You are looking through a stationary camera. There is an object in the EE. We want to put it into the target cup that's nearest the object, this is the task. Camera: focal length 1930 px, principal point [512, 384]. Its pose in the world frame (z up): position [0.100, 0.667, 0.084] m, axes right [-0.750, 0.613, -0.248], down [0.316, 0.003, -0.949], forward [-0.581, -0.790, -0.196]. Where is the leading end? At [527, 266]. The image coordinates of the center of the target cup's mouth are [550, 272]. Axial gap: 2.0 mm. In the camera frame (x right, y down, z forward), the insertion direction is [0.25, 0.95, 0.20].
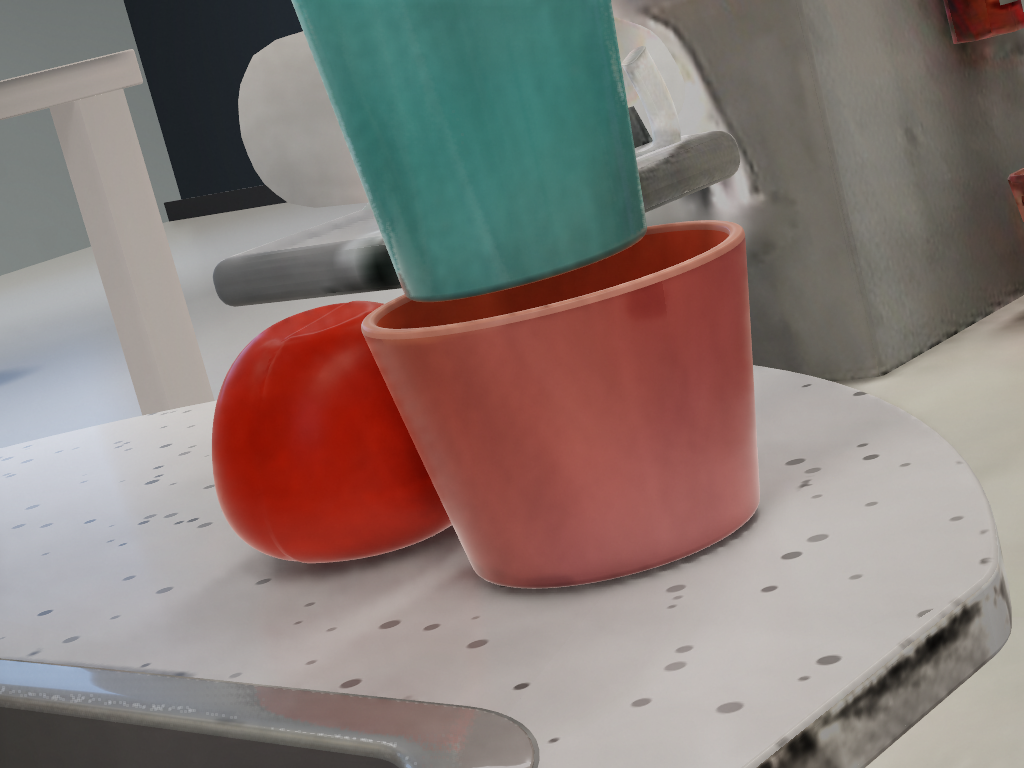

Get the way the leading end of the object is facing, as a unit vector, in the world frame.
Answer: [-0.01, 0.01, -1.00]

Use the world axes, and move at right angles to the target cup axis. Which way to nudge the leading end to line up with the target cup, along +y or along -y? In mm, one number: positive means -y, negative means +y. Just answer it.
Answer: -0.3

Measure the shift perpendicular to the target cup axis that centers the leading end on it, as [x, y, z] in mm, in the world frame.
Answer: [-3.6, 0.3, 0.0]

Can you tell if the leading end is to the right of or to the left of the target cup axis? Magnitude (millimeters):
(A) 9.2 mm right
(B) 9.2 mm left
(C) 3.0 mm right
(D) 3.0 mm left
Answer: D

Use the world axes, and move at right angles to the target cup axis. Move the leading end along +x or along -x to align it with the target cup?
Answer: -x

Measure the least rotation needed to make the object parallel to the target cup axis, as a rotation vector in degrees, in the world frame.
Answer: [-1, -1, 0]

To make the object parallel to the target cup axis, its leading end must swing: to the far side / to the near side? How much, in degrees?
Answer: 0.1° to the far side

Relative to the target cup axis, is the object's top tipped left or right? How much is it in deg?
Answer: 0.8° left

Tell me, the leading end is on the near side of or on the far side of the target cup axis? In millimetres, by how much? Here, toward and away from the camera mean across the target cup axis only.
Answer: 1.9 mm to the near side
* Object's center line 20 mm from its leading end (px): [491, 134]
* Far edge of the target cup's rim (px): [543, 249]
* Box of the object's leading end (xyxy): [406, 230, 649, 304]
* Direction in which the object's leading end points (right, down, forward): [0.26, 0.95, 0.19]
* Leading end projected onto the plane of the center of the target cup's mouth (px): [530, 279]
